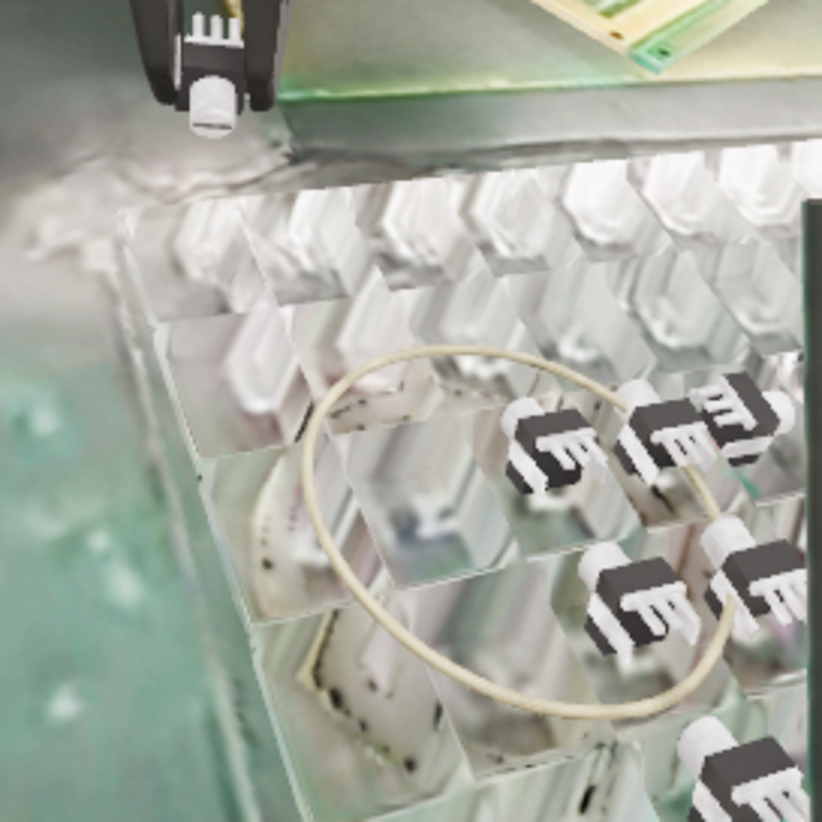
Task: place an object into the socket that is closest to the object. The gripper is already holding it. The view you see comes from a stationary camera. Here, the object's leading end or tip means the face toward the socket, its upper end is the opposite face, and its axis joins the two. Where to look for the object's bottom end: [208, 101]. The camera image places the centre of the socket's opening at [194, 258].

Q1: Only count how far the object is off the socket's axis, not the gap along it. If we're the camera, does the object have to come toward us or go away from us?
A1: toward us

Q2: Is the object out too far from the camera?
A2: Yes

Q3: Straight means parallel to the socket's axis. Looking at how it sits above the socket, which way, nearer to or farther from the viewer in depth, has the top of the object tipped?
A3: Toward the viewer

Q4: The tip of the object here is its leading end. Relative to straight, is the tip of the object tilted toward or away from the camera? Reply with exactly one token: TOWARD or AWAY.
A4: AWAY

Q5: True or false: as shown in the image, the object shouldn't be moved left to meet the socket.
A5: True

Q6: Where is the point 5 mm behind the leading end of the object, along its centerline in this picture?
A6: [212, 78]

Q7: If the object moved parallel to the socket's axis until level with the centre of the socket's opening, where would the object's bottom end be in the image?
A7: [180, 230]

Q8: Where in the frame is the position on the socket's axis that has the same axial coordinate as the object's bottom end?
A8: [223, 128]

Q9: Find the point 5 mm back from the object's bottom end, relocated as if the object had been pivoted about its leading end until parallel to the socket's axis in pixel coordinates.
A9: [214, 73]

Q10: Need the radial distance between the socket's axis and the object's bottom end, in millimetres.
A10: 6 mm
